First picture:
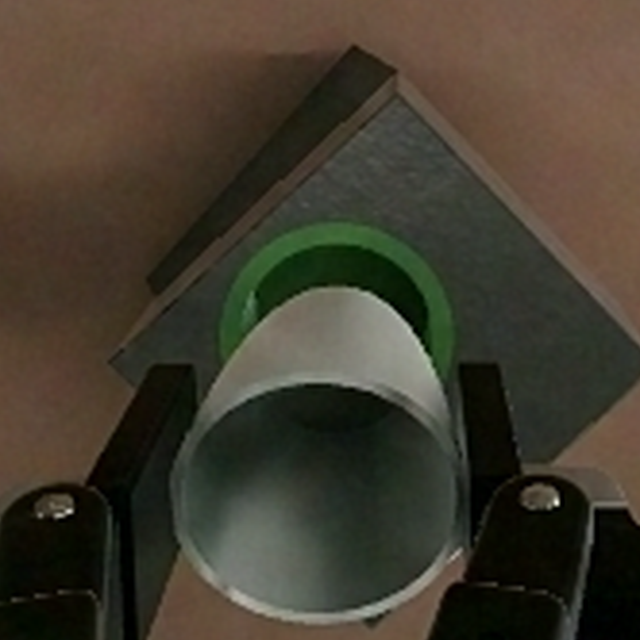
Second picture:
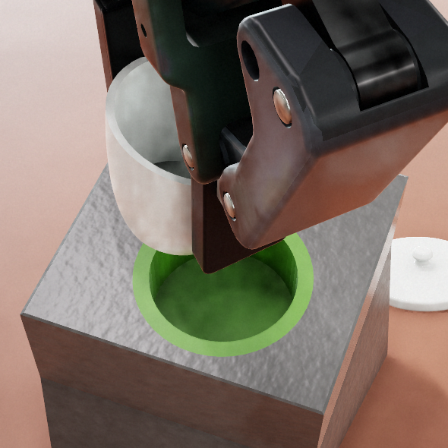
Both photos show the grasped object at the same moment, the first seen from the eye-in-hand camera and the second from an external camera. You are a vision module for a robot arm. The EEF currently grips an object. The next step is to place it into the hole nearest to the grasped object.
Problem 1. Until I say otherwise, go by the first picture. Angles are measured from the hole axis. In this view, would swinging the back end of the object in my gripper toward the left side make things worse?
No
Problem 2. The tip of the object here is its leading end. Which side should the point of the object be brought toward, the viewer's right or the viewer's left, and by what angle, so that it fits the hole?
The viewer's right, 2°
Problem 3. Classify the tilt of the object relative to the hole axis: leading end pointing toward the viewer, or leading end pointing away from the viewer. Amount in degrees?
12 deg toward
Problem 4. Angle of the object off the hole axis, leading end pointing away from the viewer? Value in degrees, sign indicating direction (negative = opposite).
-12
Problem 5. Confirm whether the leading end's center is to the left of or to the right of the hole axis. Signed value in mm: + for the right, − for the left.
+0.4
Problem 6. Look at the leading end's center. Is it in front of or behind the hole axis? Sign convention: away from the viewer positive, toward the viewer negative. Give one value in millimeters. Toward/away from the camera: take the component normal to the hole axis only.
-12.1
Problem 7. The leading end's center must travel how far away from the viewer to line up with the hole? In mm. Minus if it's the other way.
+12.1
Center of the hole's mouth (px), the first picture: (336, 337)
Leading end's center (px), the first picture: (336, 351)
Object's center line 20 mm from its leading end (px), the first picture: (327, 426)
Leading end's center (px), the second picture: (177, 212)
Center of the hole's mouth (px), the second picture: (224, 275)
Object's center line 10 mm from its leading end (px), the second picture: (183, 187)
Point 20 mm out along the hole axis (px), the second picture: (224, 237)
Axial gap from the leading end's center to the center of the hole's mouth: 36.5 mm
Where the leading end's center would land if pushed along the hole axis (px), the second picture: (181, 284)
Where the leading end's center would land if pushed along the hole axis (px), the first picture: (348, 284)
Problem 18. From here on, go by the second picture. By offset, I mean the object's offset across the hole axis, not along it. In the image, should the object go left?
No
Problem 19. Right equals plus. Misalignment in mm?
-11.9 mm
